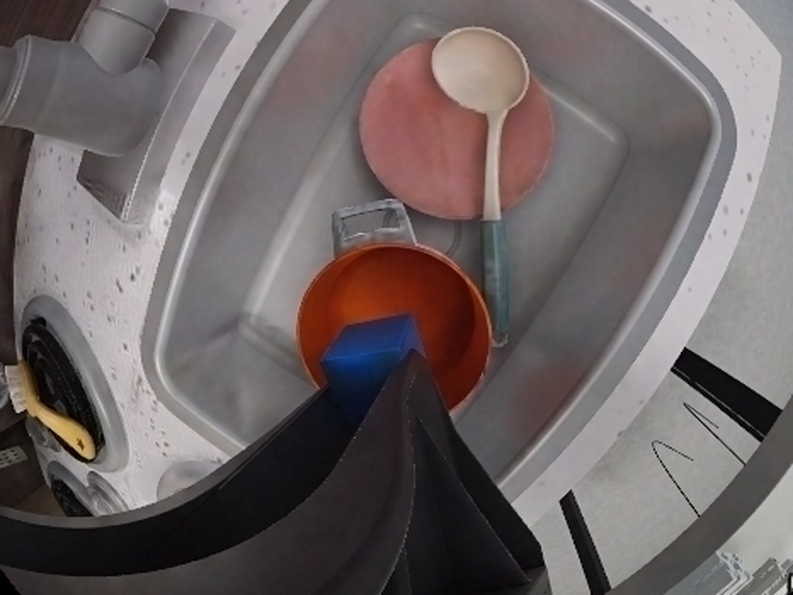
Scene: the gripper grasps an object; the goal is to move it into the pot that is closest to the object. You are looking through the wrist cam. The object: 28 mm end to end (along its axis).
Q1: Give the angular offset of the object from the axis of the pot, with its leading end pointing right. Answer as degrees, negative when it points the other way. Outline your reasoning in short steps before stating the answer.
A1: Leading end at (388, 349)
20 mm back along its center line: (376, 378)
If it were straight, that would be at (379, 371)
The difference has a component of 1.0 px left
At about 2.95 px/mm, that's 1.0 / 2.95 = 0.3 mm
Its tail end leans asin(0.3 / 20) = 1° that way, so its leading end points right
Final answer: 1

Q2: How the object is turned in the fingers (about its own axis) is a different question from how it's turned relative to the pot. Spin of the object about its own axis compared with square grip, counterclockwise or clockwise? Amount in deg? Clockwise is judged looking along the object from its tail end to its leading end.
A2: Clockwise, 12°

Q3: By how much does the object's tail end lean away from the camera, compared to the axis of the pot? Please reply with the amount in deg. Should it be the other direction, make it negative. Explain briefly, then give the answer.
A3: If it were straight, the object would be seen about 24° from end-on
It's seen about 32° from end-on
Its tail end leans 32 - 24 = 8° away from the camera, so its leading end points toward the camera
Final answer: 8

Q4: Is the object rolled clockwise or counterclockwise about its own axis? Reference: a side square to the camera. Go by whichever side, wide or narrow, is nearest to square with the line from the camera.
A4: Counterclockwise

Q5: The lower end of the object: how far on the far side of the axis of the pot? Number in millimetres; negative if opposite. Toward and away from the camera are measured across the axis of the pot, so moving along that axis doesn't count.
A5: -1.1

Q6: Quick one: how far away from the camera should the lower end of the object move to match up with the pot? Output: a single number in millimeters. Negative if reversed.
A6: 1.1

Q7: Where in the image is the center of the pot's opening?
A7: (390, 344)

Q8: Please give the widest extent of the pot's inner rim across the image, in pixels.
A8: 190 px

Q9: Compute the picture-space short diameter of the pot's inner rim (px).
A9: 175 px

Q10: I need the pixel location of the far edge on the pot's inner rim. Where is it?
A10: (363, 419)

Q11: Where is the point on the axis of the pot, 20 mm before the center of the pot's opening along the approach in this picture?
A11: (383, 364)

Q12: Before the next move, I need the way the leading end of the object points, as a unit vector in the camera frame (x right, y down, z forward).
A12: [0.15, -0.31, 0.94]

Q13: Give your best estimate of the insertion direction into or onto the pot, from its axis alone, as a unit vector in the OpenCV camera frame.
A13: [0.09, -0.19, 0.98]

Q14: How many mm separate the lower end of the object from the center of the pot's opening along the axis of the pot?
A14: 8.8 mm

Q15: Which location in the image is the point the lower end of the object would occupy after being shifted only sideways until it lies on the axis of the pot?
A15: (388, 352)

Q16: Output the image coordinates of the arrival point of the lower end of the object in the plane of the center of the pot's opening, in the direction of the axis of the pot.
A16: (390, 342)

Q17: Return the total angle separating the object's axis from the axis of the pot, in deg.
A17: 8°
